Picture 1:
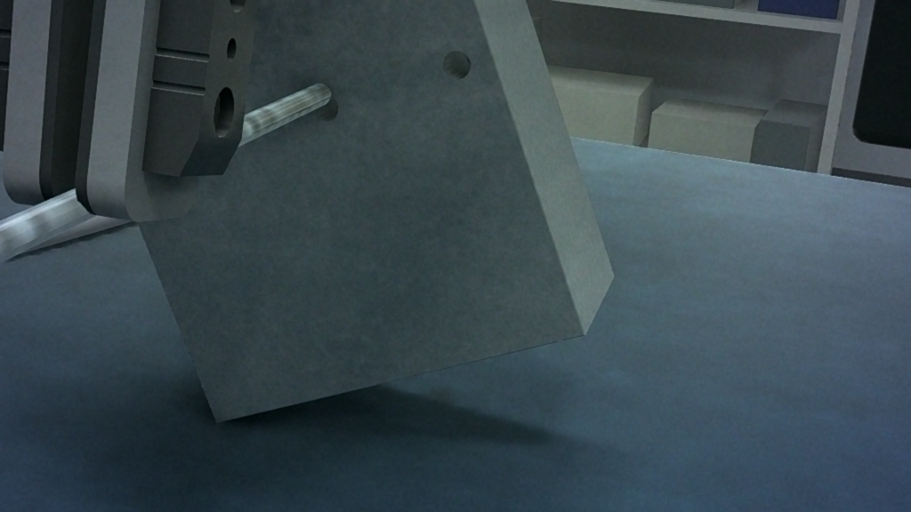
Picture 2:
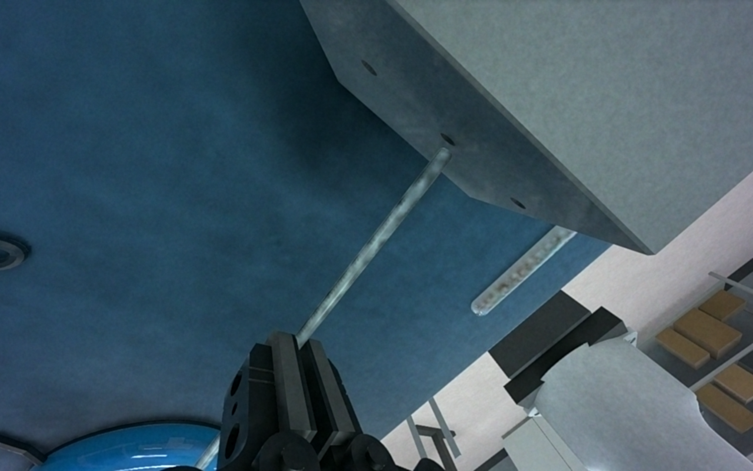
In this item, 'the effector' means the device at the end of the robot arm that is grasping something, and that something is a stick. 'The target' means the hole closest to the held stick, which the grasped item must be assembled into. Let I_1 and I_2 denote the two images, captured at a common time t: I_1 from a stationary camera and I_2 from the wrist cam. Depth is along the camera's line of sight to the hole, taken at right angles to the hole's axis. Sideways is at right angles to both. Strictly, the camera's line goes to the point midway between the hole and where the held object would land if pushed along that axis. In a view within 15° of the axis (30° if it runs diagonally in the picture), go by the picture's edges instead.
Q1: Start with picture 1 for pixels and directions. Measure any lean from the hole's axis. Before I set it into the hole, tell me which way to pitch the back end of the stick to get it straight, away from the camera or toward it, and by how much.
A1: Away from the camera by 2°
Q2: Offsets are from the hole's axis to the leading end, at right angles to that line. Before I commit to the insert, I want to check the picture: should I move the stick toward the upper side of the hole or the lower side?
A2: Move it toward the lower side in the picture.
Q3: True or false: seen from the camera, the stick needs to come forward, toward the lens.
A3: False
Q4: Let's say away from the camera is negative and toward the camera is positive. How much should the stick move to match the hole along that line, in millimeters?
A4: -1.9 mm
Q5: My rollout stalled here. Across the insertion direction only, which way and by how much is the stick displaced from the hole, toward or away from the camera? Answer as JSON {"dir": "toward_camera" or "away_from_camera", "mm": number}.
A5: {"dir": "toward_camera", "mm": 1.9}
